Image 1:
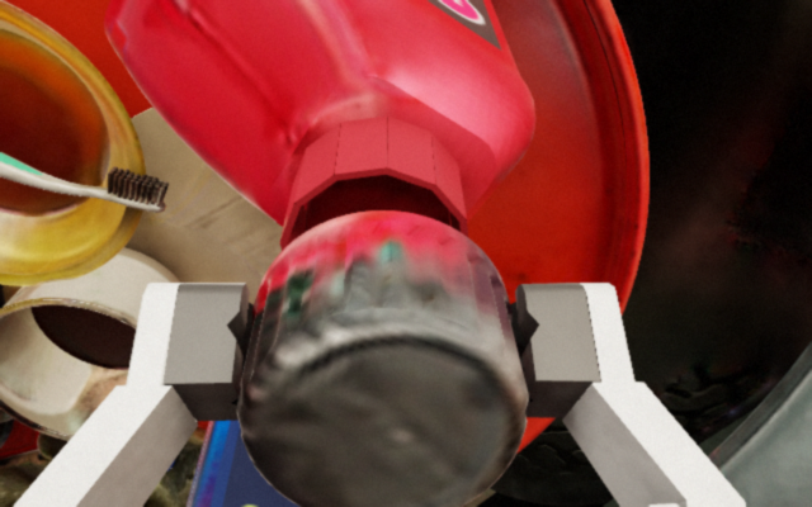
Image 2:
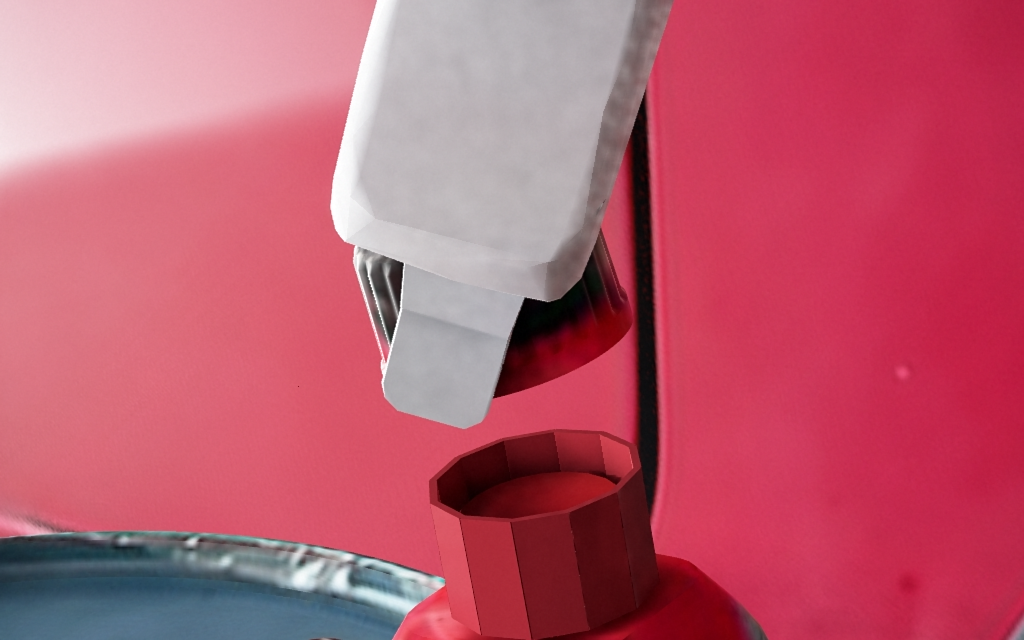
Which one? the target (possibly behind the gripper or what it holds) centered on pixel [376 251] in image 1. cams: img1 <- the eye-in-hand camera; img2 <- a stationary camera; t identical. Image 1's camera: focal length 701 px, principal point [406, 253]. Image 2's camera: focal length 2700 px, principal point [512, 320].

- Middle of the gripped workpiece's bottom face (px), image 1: [382, 326]
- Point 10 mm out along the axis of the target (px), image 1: [375, 282]
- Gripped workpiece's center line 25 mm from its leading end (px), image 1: [384, 425]
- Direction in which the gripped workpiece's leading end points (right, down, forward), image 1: [-0.04, -0.48, 0.88]
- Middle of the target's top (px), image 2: [534, 473]
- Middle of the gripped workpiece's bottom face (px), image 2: [510, 350]
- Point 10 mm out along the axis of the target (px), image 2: [524, 422]
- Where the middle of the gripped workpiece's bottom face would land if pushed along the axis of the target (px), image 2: [531, 470]
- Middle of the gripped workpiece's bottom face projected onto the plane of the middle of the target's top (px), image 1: [383, 249]

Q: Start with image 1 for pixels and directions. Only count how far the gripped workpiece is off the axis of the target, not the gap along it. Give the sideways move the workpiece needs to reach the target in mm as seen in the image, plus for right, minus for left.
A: -1.5 mm

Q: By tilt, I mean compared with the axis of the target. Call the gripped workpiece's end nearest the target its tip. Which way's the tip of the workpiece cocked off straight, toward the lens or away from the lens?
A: Away

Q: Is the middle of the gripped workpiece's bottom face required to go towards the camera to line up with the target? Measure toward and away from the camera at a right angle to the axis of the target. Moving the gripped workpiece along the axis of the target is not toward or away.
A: No

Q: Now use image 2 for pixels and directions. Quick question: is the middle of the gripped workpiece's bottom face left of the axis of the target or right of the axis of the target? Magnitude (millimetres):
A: Left, 0.4 mm
